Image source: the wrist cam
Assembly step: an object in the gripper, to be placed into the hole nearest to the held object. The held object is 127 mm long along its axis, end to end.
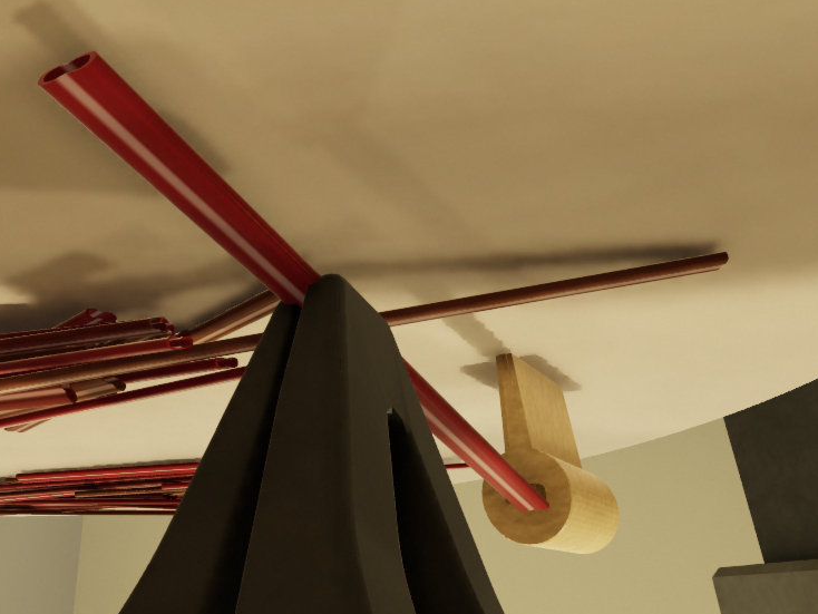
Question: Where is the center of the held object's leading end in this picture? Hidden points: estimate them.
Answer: [533, 506]
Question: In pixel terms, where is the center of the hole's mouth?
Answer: [525, 495]
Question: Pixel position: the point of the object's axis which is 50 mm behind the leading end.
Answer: [435, 414]
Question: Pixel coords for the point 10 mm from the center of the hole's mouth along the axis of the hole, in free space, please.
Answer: [507, 489]
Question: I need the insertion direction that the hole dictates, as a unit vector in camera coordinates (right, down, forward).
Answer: [0.56, 0.38, 0.73]
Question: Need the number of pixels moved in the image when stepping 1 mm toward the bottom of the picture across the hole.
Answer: 5.3
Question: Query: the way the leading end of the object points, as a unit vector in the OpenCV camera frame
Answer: [0.50, 0.54, 0.68]
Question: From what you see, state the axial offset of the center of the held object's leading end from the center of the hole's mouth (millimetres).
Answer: 4.3 mm
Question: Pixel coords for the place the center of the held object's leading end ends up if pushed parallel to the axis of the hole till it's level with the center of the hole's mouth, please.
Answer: [540, 508]
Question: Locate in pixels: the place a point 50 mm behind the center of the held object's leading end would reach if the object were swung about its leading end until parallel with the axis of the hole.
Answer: [418, 474]
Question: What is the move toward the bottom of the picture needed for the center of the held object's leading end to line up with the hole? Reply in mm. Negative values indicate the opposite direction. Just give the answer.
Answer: -1.6
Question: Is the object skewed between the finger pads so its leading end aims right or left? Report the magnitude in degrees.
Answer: Right, 0.1 degrees
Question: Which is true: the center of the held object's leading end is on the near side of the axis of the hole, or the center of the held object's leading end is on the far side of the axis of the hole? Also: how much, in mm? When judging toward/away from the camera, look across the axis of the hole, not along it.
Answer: Near side, 3.4 mm
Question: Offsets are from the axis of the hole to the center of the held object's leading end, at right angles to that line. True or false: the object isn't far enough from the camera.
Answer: True
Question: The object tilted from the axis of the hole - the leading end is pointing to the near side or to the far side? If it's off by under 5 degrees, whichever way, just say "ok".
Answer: ok
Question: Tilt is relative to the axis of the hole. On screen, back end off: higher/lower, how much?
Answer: Higher, 10.1°
